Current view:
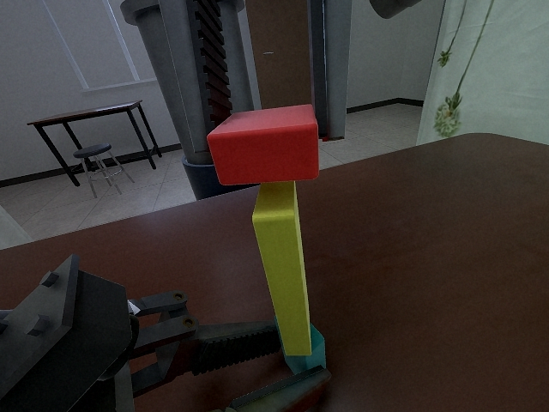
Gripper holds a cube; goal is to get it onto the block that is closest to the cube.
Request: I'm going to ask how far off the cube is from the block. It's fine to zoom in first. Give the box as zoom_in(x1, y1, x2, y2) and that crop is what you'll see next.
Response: zoom_in(180, 80, 350, 250)
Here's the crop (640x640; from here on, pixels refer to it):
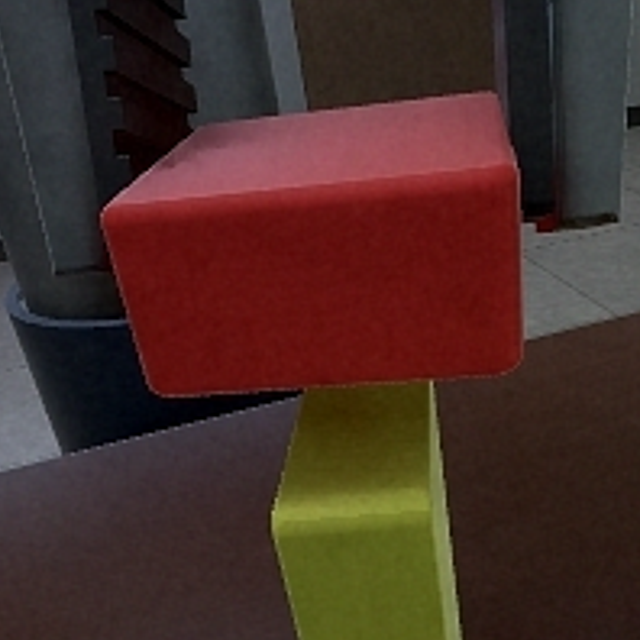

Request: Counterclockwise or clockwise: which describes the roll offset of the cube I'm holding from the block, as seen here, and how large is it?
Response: Clockwise, 2°.

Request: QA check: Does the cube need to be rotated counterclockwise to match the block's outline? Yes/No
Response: Yes

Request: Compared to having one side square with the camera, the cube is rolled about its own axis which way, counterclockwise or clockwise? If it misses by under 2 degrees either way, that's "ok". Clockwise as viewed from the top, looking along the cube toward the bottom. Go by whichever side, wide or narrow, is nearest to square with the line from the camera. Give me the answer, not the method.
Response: Clockwise

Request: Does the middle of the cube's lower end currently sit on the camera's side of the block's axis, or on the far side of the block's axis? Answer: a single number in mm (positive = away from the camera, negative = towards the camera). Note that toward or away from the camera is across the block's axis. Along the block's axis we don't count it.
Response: 3.3

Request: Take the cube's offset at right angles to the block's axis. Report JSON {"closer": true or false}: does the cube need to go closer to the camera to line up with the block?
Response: {"closer": true}
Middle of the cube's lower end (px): (349, 315)
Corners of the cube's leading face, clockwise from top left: (228, 272), (508, 247), (526, 380), (143, 405)
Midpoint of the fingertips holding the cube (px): (340, 226)
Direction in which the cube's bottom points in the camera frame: [0.13, 0.83, 0.54]
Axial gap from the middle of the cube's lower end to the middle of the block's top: 9.3 mm
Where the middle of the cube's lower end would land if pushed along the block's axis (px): (362, 406)
